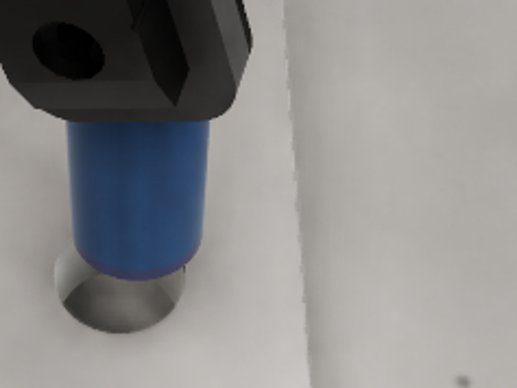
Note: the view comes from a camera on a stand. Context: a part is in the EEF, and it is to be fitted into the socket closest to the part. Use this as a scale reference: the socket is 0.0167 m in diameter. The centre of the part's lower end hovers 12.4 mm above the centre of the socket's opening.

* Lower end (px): (137,231)
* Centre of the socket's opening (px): (119,275)
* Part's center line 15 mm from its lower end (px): (136,145)
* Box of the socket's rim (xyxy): [54, 220, 183, 332]
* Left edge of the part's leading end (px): (71,231)
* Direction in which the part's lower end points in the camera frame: [-0.01, 0.57, 0.82]
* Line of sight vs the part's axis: 40 degrees
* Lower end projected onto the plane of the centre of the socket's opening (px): (135,281)

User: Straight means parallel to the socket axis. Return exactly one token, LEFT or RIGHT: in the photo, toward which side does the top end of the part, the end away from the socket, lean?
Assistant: LEFT

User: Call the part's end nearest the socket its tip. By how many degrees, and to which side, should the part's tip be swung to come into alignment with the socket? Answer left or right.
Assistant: 2 degrees, left

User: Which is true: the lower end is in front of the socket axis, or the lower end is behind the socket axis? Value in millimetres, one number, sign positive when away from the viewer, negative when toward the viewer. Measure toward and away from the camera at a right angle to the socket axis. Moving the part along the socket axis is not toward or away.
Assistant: -0.9

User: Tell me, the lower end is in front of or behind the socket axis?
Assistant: In front

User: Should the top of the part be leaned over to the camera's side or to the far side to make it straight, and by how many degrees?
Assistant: To the camera's side, 9 degrees.

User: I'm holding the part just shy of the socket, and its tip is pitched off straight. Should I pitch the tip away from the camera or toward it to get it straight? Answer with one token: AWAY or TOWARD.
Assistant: AWAY

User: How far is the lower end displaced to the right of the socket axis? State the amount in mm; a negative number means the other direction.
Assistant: 2.1
